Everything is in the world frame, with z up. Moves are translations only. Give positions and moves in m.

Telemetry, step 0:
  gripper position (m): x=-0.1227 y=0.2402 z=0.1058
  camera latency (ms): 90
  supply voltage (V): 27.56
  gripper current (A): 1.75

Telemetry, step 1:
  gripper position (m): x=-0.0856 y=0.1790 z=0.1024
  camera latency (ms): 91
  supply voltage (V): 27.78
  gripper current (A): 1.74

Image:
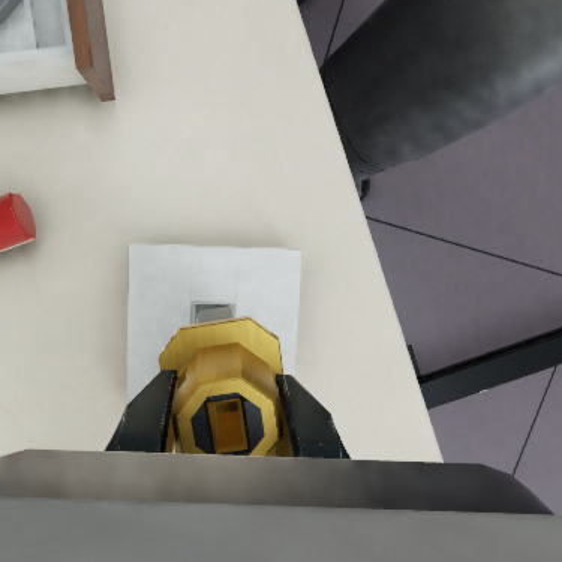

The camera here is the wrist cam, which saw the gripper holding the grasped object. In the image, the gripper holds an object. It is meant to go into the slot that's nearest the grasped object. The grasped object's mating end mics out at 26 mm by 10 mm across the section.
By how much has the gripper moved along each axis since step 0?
x=0.0371 y=-0.0612 z=-0.0034
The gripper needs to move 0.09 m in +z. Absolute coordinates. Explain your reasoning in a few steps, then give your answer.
Now at x=-0.0856 y=0.1790 z=0.1024
Move by x=0.0000 y=0.0000 z=0.0900
x: -0.0856 + 0.0000 = -0.0856
y: 0.1790 + 0.0000 = 0.1790
z: 0.1024 + 0.0900 = 0.1924
Final answer: x=-0.0856 y=0.1790 z=0.1924
